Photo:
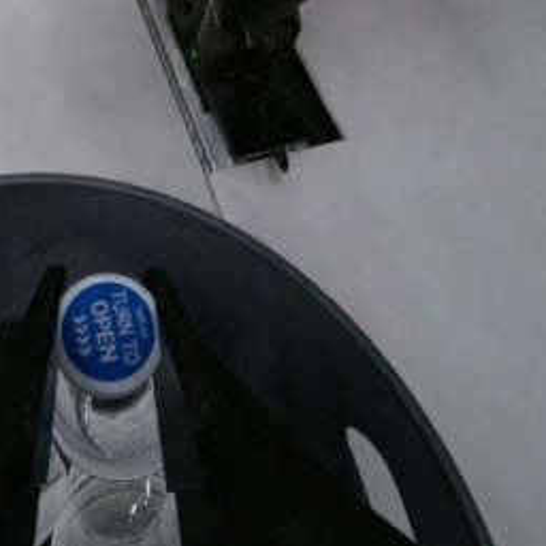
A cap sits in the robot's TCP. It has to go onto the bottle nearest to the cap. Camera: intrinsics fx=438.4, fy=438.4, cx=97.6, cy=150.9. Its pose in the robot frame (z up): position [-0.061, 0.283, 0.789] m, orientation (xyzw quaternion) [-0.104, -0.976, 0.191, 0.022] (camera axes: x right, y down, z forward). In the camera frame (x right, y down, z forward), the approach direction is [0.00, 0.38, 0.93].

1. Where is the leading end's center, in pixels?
x=106, y=338

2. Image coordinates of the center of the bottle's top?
x=126, y=410

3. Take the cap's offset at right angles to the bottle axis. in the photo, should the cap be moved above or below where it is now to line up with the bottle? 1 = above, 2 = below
2

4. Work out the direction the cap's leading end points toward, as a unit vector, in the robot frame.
[0.04, 0.15, -0.99]

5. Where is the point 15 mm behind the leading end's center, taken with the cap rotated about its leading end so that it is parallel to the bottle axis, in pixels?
x=107, y=340

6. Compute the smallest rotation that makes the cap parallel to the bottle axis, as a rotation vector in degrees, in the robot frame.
[-9, 3, 0]

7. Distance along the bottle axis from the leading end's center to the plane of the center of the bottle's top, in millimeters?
Hard to tell when looking along the axis: roughly 5 to 21 mm. A side view would settle it.

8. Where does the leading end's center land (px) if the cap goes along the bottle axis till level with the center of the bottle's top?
x=106, y=338

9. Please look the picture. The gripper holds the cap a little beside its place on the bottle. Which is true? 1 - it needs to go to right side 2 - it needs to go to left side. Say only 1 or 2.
1

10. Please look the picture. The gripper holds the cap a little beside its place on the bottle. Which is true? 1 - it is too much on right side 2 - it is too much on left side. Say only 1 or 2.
2

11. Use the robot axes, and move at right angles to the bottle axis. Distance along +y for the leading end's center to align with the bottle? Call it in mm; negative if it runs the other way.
20.1

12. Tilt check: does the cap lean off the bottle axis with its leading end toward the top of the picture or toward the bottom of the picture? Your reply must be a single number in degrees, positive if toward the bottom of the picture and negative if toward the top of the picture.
9.3

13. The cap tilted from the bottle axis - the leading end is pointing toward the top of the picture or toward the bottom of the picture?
Down
